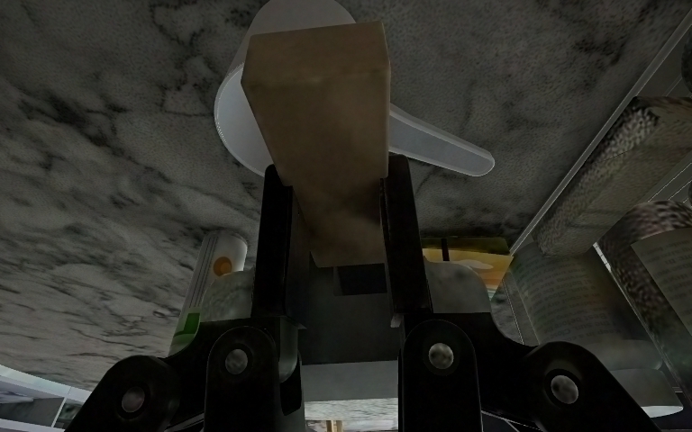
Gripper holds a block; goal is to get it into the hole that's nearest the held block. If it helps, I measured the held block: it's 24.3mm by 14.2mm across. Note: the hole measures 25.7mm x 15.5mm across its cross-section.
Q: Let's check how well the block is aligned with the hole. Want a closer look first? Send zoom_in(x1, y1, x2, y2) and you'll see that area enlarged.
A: zoom_in(130, 0, 520, 390)
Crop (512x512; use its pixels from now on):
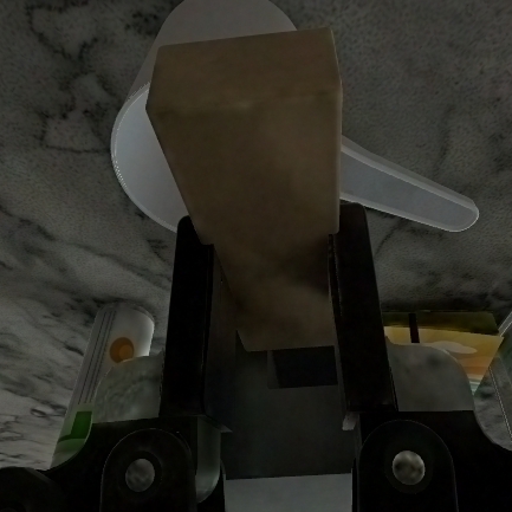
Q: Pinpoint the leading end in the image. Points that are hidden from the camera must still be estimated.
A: x=289, y=325
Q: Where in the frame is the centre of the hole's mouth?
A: x=313, y=360
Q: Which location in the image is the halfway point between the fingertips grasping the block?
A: x=274, y=234
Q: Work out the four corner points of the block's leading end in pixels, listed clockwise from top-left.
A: x=245, y=306, x=331, y=299, x=336, y=346, x=245, y=352
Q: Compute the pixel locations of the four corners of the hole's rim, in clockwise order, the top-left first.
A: x=267, y=339, x=357, y=332, x=364, y=382, x=267, y=389
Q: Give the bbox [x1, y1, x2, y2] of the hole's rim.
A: [267, 332, 364, 389]
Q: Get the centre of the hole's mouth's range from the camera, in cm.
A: 12.2 cm
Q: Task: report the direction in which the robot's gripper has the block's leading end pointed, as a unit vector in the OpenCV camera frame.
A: [0.09, 0.53, 0.84]
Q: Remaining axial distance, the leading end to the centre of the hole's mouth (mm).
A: 7.0 mm
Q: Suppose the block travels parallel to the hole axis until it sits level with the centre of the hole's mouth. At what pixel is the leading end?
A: x=291, y=339
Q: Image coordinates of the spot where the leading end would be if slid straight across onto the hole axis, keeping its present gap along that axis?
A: x=312, y=347
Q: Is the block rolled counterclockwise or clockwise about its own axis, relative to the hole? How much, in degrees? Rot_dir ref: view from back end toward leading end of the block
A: 0°
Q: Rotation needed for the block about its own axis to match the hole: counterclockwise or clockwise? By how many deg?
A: 0°
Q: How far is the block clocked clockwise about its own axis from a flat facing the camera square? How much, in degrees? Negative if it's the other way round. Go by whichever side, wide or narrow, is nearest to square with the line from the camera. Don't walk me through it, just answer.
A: +7
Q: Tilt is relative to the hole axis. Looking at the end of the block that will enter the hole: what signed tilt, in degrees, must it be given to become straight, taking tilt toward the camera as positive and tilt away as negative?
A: 7°
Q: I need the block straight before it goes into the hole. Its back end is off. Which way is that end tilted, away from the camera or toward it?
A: Toward the camera.
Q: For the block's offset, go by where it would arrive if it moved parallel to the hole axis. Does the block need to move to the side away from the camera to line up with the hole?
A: No
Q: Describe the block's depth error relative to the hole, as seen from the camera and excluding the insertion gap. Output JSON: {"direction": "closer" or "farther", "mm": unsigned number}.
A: {"direction": "farther", "mm": 7.7}
